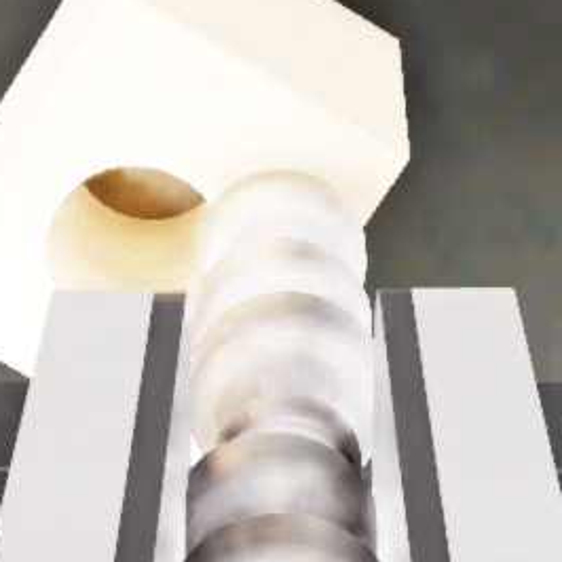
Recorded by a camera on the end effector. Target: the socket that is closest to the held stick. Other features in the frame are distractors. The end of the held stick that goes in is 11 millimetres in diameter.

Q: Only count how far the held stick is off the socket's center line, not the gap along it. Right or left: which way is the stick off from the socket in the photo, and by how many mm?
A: Right, 9.5 mm
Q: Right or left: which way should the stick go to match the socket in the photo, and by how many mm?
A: Left, 9.5 mm
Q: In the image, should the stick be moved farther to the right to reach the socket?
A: No
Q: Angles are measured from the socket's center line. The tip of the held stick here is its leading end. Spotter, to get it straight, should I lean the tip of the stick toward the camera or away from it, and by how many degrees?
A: Toward the camera, 4°
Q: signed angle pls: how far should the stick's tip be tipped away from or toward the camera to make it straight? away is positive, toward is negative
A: -4°
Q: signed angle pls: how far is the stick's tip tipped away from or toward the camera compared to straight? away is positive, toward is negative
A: +4°
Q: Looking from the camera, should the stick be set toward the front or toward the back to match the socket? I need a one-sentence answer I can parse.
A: It should be set toward the back.
